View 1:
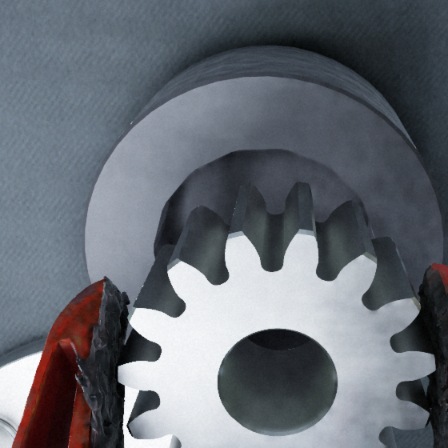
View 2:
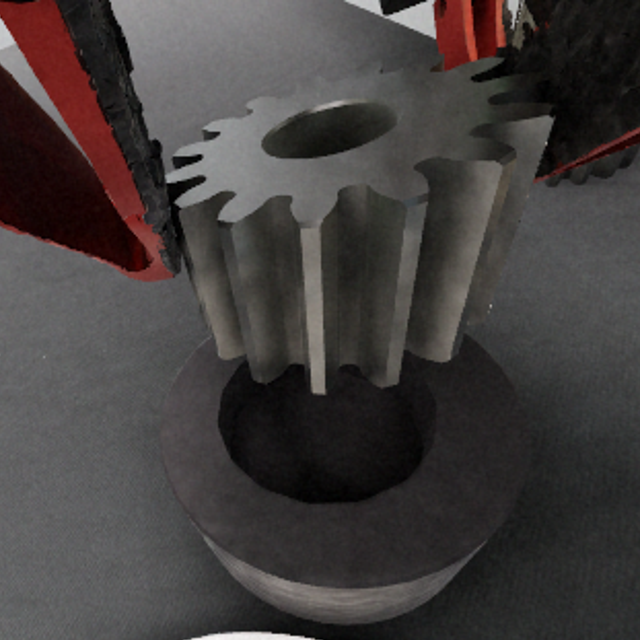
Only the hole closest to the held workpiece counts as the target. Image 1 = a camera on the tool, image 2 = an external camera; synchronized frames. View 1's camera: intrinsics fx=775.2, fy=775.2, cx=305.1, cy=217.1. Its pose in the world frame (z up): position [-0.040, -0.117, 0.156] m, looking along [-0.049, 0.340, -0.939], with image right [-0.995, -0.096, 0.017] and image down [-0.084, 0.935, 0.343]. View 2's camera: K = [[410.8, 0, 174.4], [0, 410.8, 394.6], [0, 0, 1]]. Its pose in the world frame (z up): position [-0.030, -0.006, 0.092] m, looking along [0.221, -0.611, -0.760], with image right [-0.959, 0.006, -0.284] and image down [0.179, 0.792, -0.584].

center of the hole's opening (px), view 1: (265, 255)
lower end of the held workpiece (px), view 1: (279, 306)
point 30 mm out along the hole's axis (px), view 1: (259, 328)
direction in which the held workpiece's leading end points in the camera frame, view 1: [-0.02, -0.29, 0.96]
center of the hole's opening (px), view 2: (318, 406)
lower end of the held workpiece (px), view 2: (330, 295)
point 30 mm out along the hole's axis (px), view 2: (314, 298)
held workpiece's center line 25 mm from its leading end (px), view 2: (328, 128)
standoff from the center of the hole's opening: 27 mm
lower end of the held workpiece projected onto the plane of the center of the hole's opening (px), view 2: (330, 393)
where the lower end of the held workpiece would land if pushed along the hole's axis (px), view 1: (281, 243)
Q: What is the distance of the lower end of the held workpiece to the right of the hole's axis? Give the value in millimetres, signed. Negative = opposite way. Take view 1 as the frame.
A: 3
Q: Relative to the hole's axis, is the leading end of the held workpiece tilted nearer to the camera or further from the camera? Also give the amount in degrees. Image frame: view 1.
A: further, 3.3°
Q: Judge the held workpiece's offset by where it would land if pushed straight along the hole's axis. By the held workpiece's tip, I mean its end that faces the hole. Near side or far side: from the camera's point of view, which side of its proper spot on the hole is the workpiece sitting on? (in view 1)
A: Near side
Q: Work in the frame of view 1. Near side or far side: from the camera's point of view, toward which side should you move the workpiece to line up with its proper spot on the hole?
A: Far side
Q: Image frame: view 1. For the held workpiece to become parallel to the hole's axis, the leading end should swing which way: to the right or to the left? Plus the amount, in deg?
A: left, 0.1°
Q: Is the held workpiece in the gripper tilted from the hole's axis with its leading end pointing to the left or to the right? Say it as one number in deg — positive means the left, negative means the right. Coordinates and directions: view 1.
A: -0.1
